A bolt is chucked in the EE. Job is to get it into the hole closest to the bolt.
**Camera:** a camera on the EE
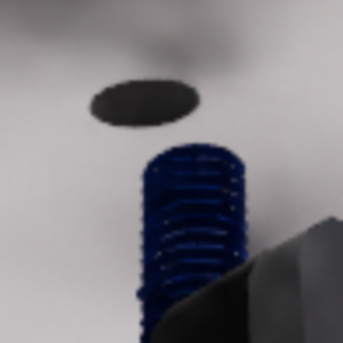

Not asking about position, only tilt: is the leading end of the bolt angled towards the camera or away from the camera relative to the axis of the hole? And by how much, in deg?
away, 10.8 deg
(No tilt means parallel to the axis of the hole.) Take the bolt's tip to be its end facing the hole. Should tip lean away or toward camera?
toward
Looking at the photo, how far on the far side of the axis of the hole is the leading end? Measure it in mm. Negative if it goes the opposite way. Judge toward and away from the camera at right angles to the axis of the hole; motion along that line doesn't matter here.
-1.8
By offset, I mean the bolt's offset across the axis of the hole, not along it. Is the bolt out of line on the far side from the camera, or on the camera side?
On the camera side, 1.8 mm.
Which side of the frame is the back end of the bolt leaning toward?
Left
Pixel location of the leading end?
(193, 169)
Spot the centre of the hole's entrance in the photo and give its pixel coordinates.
(144, 105)
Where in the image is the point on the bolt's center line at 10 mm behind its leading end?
(195, 280)
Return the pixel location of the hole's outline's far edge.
(147, 127)
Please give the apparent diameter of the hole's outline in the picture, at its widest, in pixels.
110 px
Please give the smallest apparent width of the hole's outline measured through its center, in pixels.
47 px
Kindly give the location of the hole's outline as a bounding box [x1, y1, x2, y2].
[90, 80, 199, 128]
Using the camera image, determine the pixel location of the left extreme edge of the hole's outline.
(89, 110)
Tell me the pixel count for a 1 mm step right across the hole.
12.3
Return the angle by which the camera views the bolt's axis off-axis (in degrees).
56.5 deg
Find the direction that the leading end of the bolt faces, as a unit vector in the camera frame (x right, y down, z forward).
[-0.01, -0.85, 0.52]
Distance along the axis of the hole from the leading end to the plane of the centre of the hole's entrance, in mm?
6.7 mm
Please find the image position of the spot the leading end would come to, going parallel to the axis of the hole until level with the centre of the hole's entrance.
(185, 91)
